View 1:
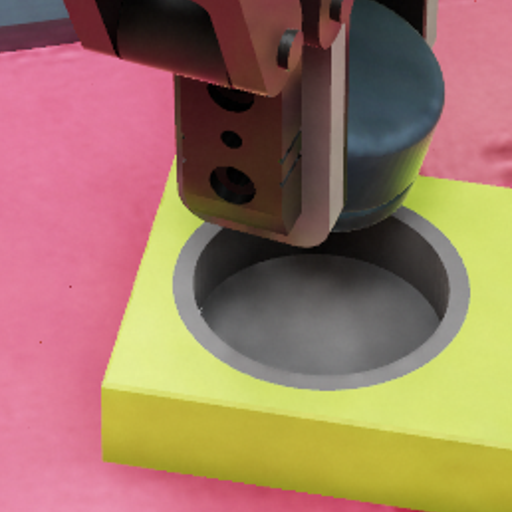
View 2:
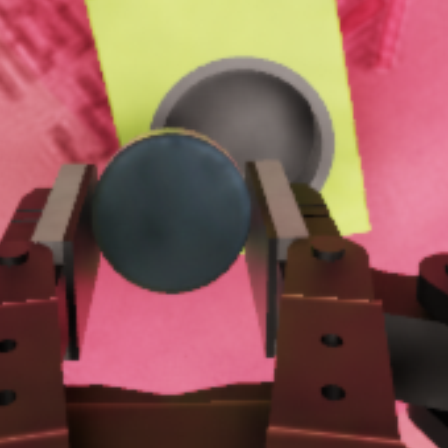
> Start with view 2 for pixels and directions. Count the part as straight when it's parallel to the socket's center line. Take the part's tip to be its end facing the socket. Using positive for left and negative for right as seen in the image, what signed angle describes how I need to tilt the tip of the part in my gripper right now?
-2°
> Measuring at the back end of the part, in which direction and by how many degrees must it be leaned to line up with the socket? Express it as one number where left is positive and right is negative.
+2°
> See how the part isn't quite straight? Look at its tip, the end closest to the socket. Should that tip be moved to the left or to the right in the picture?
Right
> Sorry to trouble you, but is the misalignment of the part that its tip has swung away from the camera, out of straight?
Yes
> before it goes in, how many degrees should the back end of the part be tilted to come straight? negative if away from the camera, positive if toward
-15°
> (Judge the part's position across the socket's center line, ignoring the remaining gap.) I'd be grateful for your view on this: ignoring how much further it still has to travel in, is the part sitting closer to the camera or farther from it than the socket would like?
farther
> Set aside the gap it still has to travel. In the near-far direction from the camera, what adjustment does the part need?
Move it nearer the camera.
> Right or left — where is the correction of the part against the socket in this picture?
Right
